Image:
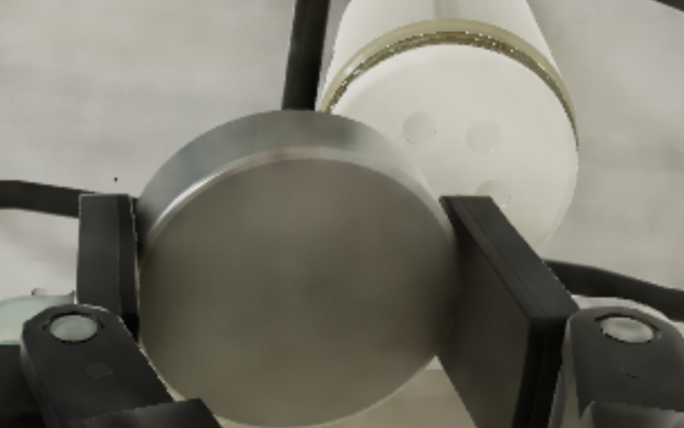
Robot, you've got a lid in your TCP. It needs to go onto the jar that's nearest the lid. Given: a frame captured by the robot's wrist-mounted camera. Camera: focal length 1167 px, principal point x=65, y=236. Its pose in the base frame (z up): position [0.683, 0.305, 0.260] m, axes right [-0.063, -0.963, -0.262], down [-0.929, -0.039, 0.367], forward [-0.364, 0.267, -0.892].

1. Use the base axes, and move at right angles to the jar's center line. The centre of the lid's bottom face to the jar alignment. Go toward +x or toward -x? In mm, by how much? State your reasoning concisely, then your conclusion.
Move to the right ≈ 22.7 mm, along [-0.05, -1.00, 0.00]
Move away from the viewer ≈ -4.3 mm, along [-1.00, 0.05, 0.00]
x: 22.7 × -0.05 + -4.3 × -1.0 = 3.2 mm
So: +x, 3.2 mm

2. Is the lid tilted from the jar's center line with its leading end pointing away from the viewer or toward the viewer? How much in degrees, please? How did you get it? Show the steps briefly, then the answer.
Leading end at x=279, y=252
10 mm back along its center line: x=291, y=289
If it were straight, that would be at x=272, y=280
The difference has a component of 8.4 px away from the viewer
At about 6.75 px/mm, that's 8.4 / 6.75 = 1.2 mm
Its tail end leans asin(1.2 / 10) = 7° that way, so its leading end points toward the viewer
So: Toward, 7°

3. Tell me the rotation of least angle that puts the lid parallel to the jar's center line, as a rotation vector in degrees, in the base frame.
[-14, 8, 0]

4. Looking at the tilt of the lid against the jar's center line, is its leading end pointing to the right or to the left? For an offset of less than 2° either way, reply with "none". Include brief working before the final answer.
Leading end at x=279, y=252
10 mm back along its center line: x=291, y=289
If it were straight, that would be at x=272, y=280
The difference has a component of 19.0 px to the right
At about 7.51 px/mm, that's 19.0 / 7.51 = 2.5 mm
Its tail end leans asin(2.5 / 10) = 14° that way, so its leading end points to the left
So: Left

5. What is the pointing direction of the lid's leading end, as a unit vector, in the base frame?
[0.14, 0.25, -0.96]

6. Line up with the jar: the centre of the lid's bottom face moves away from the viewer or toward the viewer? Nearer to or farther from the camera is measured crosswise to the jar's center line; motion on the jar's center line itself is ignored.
Toward

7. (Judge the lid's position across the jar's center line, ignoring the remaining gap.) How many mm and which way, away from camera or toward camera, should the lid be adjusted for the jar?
4.3 mm toward the camera.

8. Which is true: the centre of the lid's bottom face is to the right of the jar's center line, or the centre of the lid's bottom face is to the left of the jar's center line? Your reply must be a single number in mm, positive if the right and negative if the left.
-22.7

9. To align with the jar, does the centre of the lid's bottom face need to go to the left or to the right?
Right

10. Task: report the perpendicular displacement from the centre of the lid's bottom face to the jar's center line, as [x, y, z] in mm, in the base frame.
[3.0, -22.9, 0.0]

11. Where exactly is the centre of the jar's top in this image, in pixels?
x=443, y=173

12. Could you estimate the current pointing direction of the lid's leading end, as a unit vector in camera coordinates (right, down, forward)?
[0.01, -0.49, 0.87]

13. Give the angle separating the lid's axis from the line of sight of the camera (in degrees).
32°

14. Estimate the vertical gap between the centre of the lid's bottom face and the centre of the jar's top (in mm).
28.0 mm

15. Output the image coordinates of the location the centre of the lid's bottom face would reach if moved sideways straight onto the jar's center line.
x=449, y=239

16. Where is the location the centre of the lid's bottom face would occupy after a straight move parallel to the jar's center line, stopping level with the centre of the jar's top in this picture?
x=296, y=187
